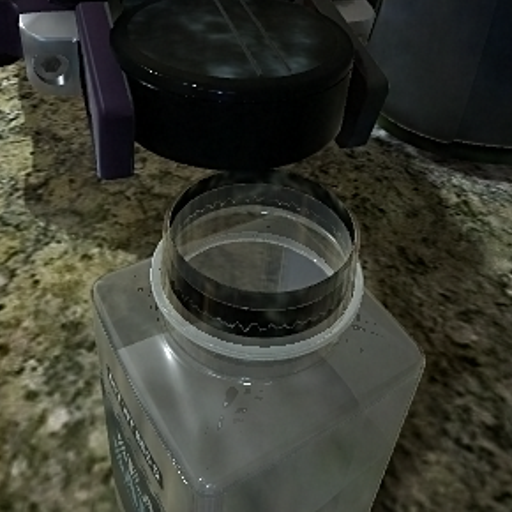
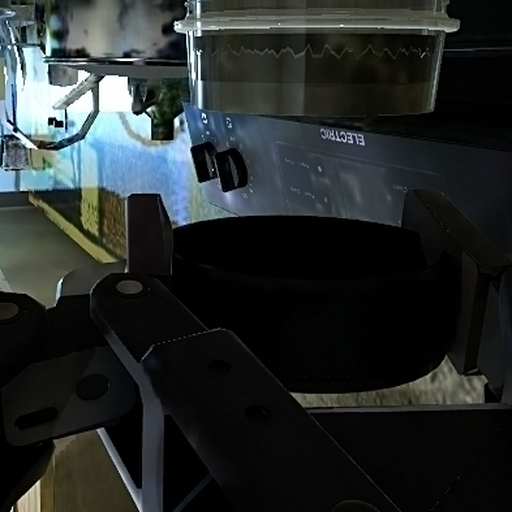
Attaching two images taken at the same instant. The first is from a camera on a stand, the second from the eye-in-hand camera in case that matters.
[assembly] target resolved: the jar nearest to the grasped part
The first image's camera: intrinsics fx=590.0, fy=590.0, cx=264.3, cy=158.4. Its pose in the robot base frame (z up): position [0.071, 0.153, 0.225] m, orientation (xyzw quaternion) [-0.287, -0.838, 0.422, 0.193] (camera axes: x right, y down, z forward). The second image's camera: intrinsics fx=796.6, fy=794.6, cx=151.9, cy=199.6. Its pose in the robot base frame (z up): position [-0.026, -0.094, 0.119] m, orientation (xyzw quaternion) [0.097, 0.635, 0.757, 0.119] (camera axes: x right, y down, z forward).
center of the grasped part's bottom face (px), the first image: (229, 106)
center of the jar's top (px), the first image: (262, 222)
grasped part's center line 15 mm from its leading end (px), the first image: (233, 48)
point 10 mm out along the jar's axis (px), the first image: (266, 190)
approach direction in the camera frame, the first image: [-0.08, 0.82, 0.57]
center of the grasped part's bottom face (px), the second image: (300, 242)
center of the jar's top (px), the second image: (309, 107)
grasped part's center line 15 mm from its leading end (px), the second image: (297, 317)
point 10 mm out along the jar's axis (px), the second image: (307, 156)
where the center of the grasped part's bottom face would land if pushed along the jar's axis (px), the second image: (304, 113)
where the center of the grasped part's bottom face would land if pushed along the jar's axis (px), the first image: (225, 186)
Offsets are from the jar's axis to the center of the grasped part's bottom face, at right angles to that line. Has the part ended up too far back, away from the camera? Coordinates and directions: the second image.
No
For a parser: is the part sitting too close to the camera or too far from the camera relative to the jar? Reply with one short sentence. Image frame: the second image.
It is too close to the camera.
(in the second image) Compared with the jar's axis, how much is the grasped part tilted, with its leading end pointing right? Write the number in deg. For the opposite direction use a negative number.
0
